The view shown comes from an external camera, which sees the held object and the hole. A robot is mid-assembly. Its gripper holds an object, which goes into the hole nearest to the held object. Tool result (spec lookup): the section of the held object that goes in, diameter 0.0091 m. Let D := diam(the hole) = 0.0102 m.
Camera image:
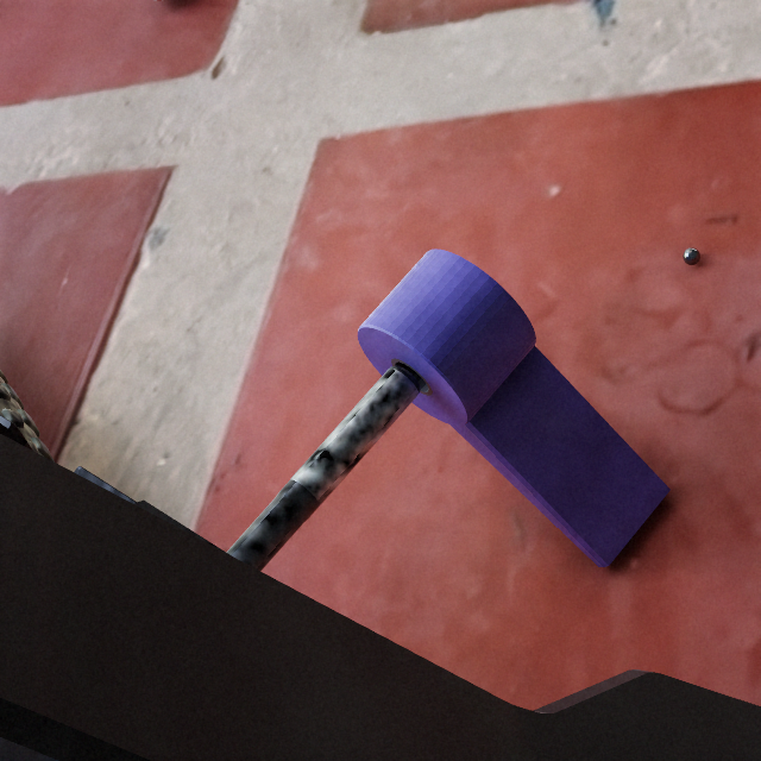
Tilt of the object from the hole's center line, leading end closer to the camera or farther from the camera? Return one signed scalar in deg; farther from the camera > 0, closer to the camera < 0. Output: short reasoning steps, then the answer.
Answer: If it were straight, the object would be seen about 73° from end-on
It's seen about 73° from end-on
Its rear end leans 73 - 73 = 0°
So: 0
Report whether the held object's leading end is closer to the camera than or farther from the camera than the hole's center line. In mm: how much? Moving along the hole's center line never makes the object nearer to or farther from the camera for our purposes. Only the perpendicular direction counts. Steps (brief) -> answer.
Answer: Leading end at [408, 376], hole at [411, 377]
Gap along the axis ≈ 1.2 mm
Pushed straight in, it lands at [411, 373]
Its miss has a component of 2.5 px closer to the camera
Scale that way ≈ 1.23 px/mm
Offset = 2.5 / 1.23 = 2.0 mm
So: Closer, 2.0 mm
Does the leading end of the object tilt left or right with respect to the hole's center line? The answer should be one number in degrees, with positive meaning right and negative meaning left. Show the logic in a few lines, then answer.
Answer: Leading end at [408, 376]
50 mm back along its center line: [269, 532]
If it were straight, that would be at [269, 533]
The difference has a component of 0.6 px left
At about 4.37 px/mm, that's 0.6 / 4.37 = 0.1 mm
Its rear end leans asin(0.1 / 50) = 0° that way
So: 0
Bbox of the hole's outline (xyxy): [395, 361, 428, 392]
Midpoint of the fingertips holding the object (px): [172, 680]
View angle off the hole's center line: 73 degrees
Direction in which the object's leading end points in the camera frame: [0.64, -0.71, 0.29]
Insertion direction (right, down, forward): [0.64, -0.72, 0.28]
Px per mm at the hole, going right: 4.2
